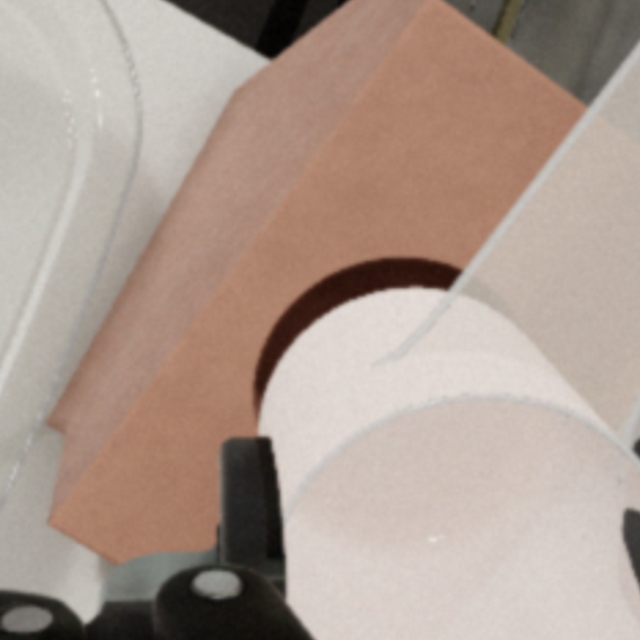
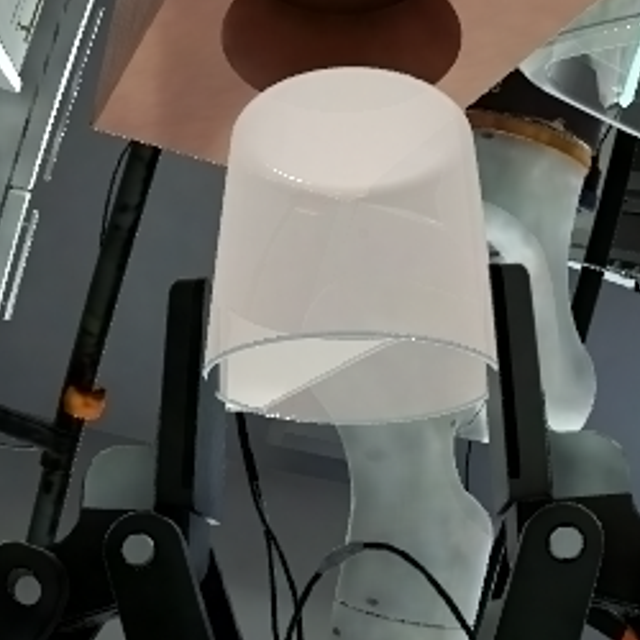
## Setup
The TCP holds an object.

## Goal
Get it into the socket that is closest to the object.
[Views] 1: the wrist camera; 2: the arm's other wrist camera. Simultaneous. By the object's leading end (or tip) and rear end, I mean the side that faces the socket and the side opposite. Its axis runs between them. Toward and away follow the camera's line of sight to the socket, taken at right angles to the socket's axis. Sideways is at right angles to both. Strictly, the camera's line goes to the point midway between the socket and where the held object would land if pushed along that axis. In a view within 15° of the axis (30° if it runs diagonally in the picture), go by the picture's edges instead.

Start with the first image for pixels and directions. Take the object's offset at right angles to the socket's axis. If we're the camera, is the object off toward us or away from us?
toward us
